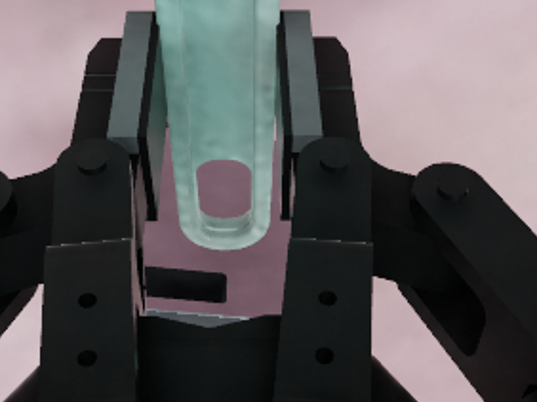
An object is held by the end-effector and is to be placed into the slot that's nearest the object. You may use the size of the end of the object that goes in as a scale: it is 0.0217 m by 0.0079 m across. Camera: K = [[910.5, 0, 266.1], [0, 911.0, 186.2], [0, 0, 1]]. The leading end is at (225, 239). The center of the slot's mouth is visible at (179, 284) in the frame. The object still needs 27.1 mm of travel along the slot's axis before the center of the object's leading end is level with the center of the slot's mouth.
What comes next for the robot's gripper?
Swing the object's back end 8° right and 9° away from the camera, pivoting on its leading end. Move the object 10 mm left and 11 mm away from the camera. Then slide it straight in.

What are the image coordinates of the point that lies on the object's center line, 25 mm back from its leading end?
(223, 167)

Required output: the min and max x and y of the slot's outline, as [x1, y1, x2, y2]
[130, 264, 226, 303]

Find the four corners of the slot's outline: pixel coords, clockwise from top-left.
(134, 264), (226, 273), (226, 303), (130, 295)

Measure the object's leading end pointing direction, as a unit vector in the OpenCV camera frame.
[-0.01, 0.69, 0.72]

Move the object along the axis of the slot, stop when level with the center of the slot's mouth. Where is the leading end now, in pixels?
(212, 317)
